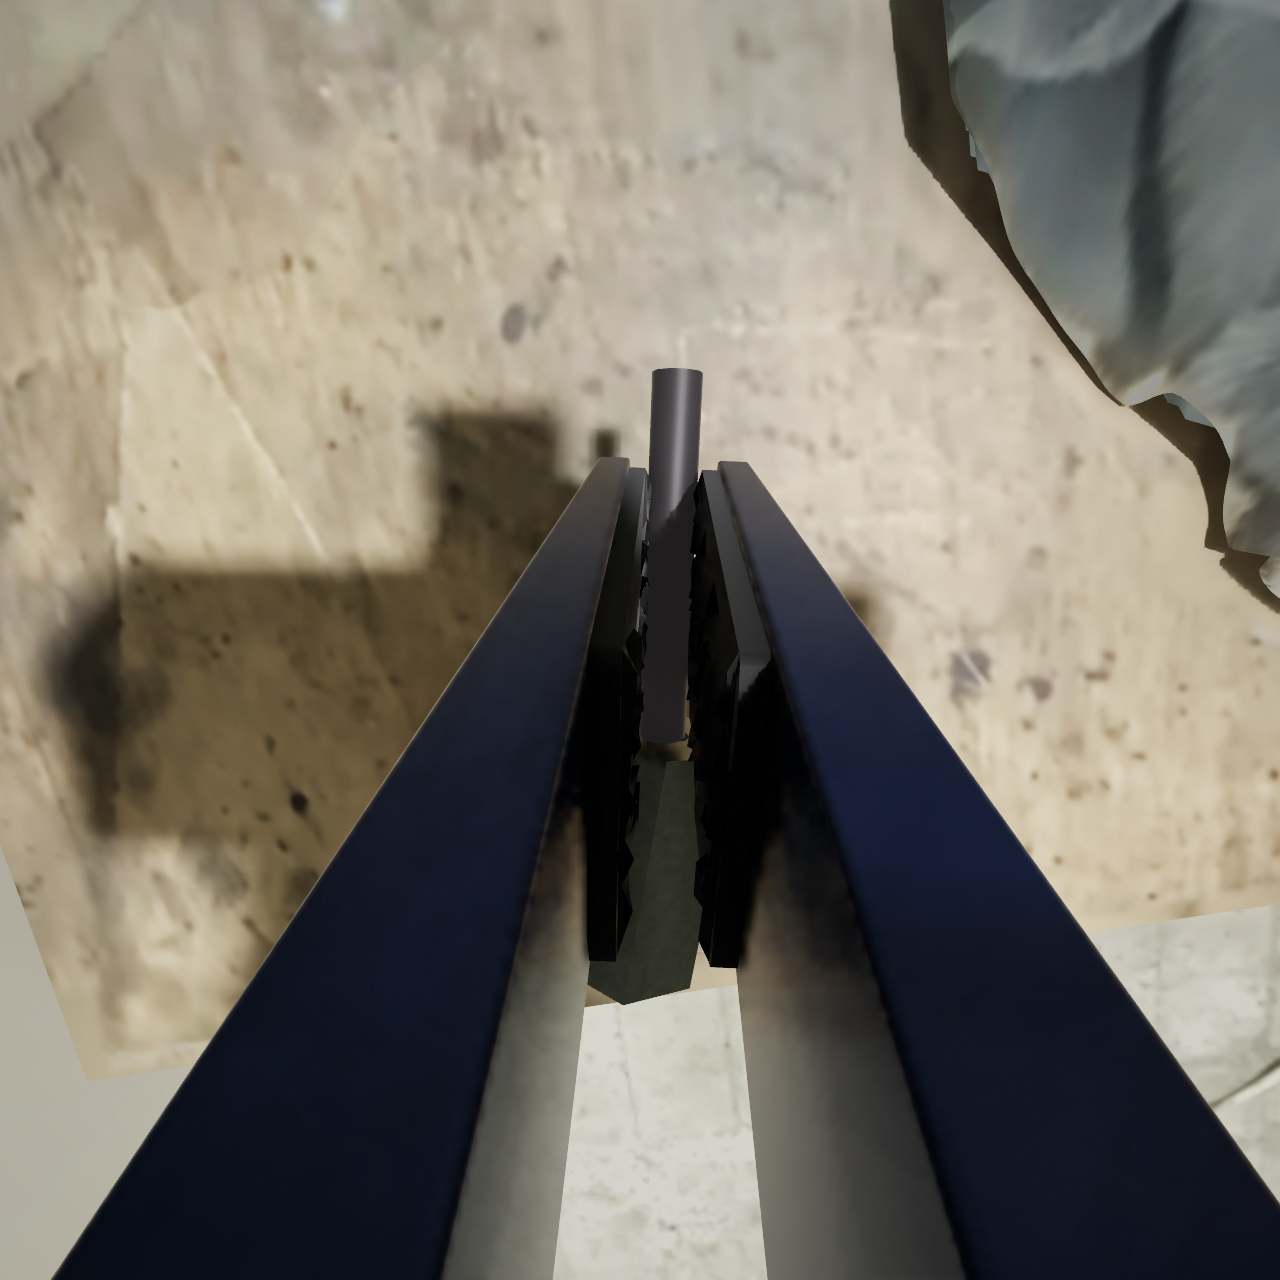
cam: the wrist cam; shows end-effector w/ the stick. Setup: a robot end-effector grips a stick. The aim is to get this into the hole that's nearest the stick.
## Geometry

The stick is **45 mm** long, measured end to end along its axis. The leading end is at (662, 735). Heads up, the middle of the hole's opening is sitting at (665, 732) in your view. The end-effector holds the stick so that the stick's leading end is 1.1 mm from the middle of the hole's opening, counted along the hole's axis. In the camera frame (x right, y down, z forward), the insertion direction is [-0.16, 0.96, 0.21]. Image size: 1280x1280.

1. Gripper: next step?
Tilt the stick's tail end 7° to the right, pivoting on its leading end. Shift the stick 5 mm further from the camera. Then push it straight in.
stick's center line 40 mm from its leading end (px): (675, 416)
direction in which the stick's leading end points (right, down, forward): [-0.03, 0.98, 0.21]
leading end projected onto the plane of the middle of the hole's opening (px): (660, 743)
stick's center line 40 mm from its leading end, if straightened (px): (717, 420)
